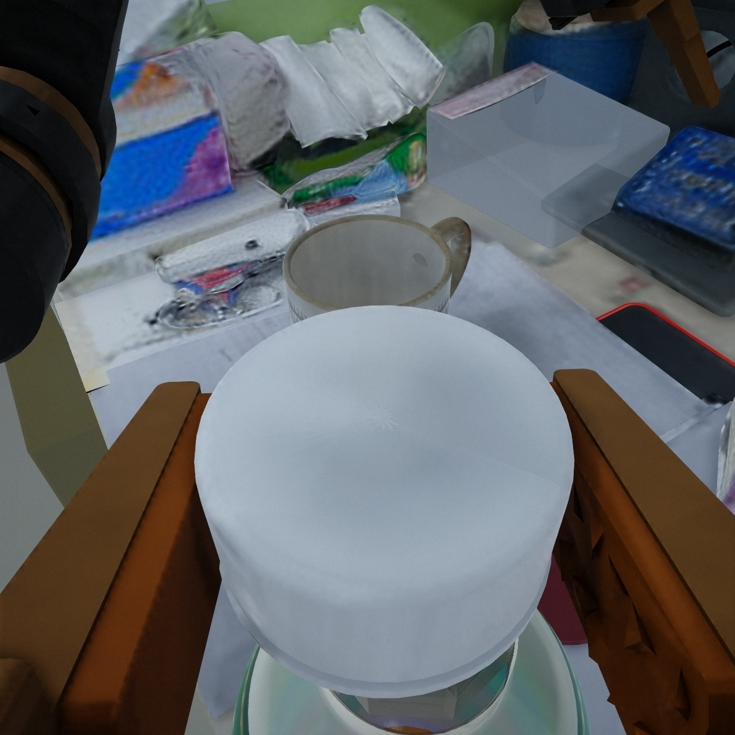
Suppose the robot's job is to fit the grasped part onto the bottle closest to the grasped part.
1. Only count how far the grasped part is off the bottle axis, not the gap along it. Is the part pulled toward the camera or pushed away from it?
pulled
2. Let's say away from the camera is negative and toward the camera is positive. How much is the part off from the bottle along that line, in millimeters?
+3 mm
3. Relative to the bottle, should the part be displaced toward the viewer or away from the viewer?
Away from the viewer
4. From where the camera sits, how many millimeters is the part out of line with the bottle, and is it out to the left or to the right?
3 mm, to the left
